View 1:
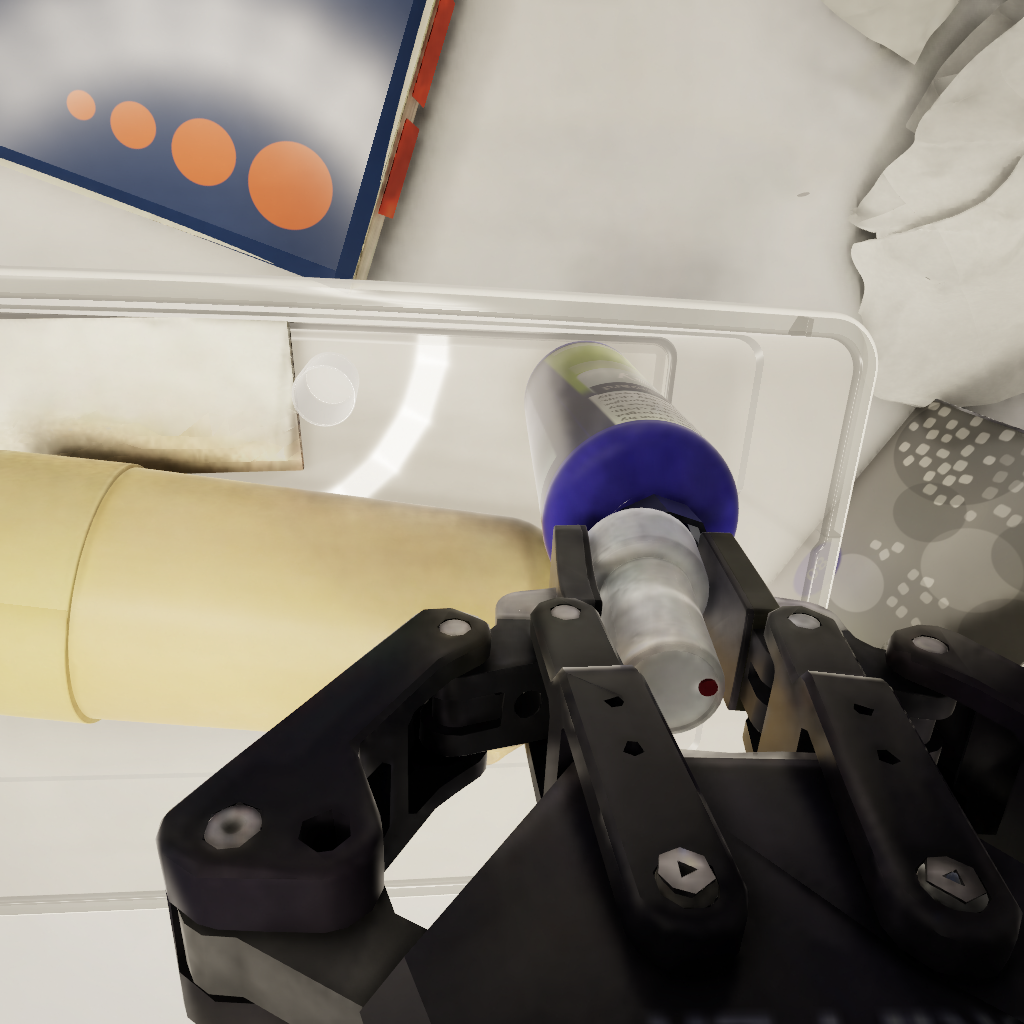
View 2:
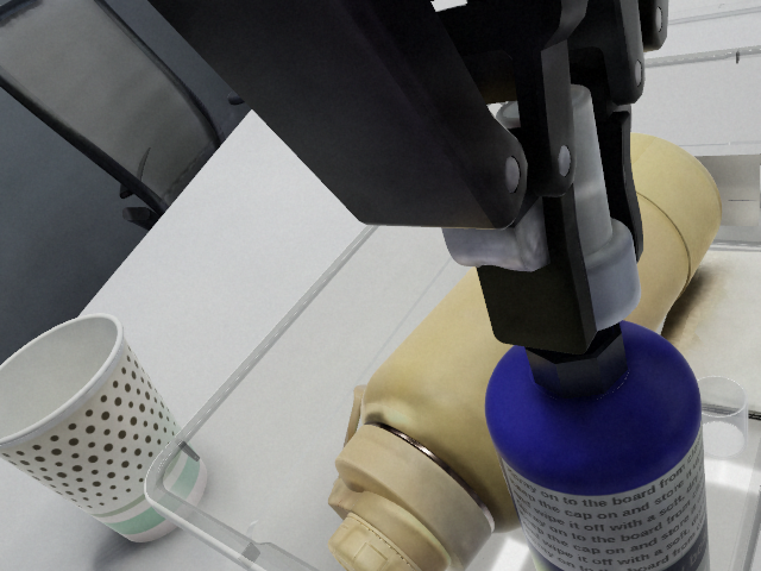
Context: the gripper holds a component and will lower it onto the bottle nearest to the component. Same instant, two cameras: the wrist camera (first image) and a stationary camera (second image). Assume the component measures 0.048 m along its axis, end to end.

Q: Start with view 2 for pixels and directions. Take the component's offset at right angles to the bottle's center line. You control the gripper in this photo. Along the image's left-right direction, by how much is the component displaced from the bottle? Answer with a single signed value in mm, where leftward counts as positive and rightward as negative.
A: -3 mm
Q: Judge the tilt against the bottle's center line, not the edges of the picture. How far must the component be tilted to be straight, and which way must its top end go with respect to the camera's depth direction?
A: 6 degrees, top end toward the camera
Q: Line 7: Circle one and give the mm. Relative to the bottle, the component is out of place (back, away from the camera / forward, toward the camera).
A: Back, away from the camera, 7 mm
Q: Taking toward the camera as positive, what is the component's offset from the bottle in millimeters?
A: -7 mm
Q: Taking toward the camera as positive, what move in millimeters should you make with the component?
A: 7 mm
